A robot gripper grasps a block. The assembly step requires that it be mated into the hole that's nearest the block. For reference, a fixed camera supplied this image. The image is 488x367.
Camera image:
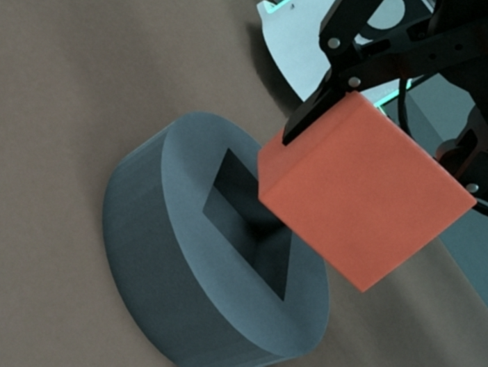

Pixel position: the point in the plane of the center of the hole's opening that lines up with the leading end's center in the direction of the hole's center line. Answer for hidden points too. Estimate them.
[258, 235]
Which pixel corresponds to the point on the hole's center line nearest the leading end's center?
[296, 195]
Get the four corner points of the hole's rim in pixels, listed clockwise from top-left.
[228, 146], [294, 222], [283, 302], [201, 211]
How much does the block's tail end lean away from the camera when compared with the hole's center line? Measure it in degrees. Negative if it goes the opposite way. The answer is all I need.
9
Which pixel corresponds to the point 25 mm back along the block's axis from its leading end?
[341, 180]
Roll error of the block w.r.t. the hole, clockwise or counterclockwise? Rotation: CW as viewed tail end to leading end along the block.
Clockwise
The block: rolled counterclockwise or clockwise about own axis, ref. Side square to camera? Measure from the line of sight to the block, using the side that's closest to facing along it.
Counterclockwise
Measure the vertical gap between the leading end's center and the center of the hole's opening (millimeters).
28.0 mm
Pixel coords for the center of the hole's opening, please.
[253, 217]
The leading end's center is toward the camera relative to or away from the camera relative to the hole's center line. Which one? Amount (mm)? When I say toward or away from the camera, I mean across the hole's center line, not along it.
Toward, 3.8 mm
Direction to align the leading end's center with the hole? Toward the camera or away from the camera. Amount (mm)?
Away, 3.8 mm
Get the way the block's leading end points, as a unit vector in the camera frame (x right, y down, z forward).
[-0.64, 0.71, 0.30]
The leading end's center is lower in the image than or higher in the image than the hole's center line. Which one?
Lower
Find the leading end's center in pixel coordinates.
[303, 214]
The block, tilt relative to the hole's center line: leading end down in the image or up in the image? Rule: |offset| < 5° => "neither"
Down
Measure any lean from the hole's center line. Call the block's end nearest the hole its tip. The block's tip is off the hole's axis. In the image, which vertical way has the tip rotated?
Down
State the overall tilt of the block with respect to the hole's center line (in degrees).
17°
